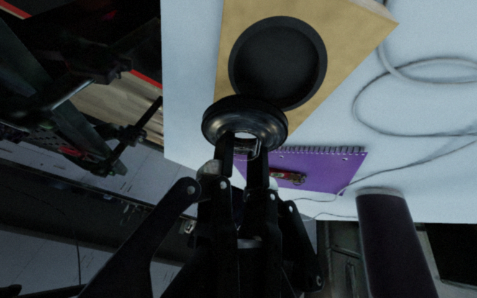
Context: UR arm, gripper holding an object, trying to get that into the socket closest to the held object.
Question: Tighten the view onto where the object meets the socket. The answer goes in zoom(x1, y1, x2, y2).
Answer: zoom(150, 0, 360, 210)
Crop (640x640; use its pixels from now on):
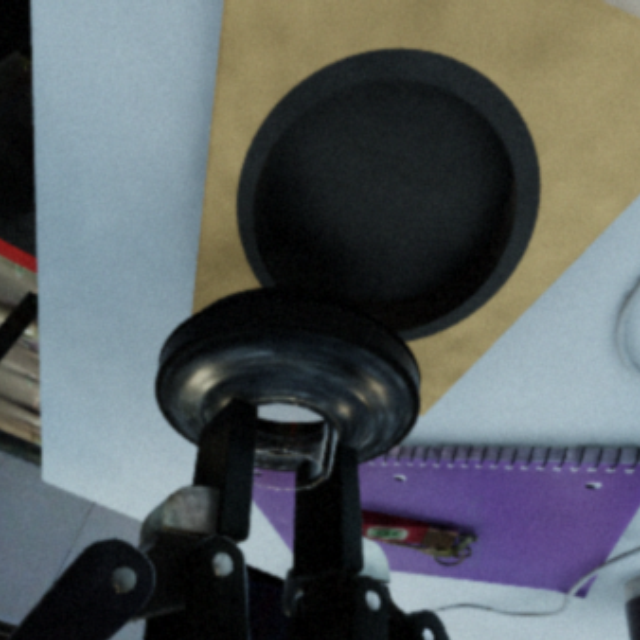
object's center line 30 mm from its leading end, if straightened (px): x=263, y=453
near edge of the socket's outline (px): x=423, y=81
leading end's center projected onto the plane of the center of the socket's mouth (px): x=315, y=289
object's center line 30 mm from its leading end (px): x=280, y=460
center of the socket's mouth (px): x=373, y=236
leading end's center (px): x=288, y=375
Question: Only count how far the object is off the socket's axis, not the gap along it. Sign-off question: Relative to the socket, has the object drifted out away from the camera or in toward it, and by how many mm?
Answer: Out away from the camera, 24.5 mm
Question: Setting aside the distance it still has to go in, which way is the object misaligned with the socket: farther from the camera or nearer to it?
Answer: Farther
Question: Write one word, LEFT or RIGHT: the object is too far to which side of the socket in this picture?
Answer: LEFT
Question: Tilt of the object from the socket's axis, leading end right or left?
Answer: left
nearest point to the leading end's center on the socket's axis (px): x=352, y=327
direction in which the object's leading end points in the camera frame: [0.09, -0.88, 0.46]
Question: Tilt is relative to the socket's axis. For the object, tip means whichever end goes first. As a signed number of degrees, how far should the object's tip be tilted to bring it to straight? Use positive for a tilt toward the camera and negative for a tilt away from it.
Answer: -4°
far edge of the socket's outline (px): x=342, y=329
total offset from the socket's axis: 28.2 mm
